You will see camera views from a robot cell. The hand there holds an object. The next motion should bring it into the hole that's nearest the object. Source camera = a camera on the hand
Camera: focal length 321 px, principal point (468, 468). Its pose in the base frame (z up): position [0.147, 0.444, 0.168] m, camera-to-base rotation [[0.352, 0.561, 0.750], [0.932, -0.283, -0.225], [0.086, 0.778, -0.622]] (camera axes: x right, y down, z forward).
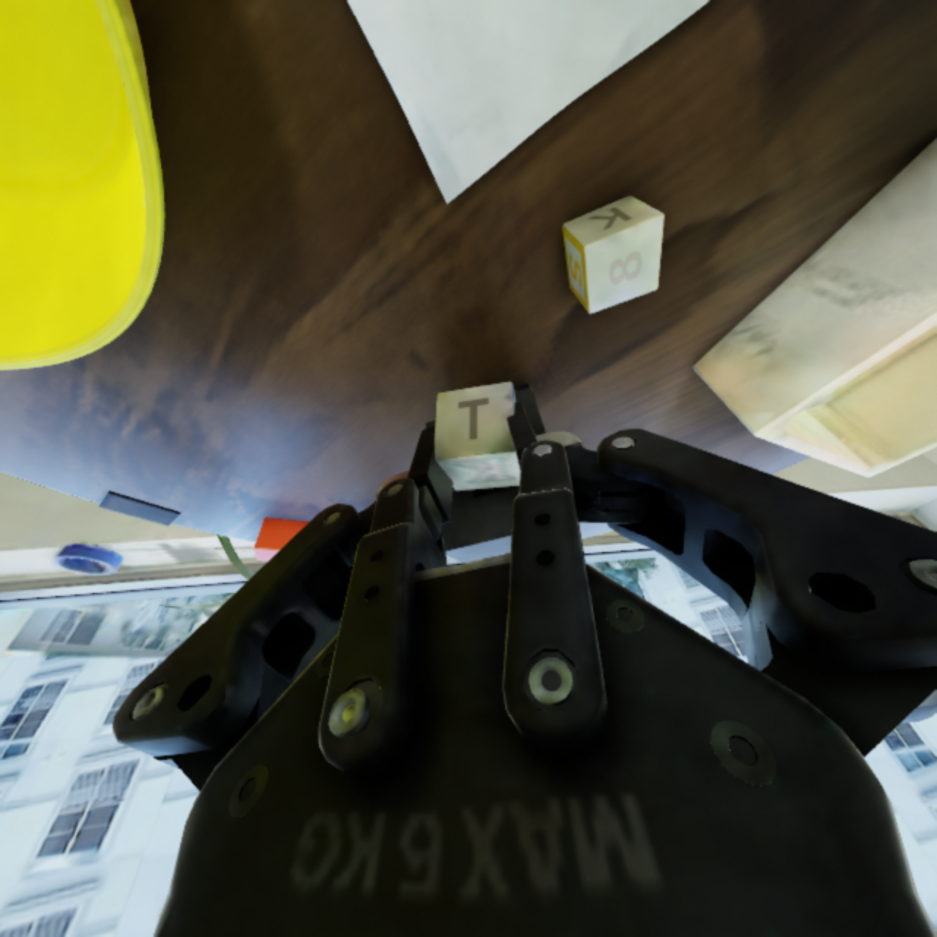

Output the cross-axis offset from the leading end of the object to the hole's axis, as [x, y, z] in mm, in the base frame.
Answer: [-0.7, 1.6, -3.1]
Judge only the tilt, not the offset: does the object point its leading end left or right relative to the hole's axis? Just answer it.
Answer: left
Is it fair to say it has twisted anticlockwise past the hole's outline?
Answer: No
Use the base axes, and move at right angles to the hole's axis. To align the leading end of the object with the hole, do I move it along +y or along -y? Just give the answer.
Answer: +y
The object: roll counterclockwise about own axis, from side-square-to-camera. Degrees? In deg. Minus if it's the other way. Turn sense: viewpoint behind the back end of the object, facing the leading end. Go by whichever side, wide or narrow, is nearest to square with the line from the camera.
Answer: -19
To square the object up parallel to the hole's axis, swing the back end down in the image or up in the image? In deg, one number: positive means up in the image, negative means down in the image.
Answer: -2
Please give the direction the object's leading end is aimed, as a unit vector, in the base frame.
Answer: [0.98, -0.09, -0.19]
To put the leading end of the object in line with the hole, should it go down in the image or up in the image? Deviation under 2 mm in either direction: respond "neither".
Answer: up
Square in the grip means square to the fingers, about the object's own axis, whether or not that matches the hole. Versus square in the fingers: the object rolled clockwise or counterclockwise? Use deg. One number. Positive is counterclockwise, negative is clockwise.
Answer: -9
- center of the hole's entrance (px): (493, 455)
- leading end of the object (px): (488, 457)
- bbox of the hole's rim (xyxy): [453, 413, 540, 500]
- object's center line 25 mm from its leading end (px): (475, 426)
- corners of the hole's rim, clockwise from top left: (453, 435), (521, 413), (540, 479), (464, 500)
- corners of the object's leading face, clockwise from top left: (456, 432), (520, 424), (524, 486), (455, 491)
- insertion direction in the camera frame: [0.33, 0.39, 0.86]
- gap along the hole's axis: 5.9 mm
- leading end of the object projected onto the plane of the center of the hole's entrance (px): (491, 462)
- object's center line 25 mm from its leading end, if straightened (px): (470, 429)
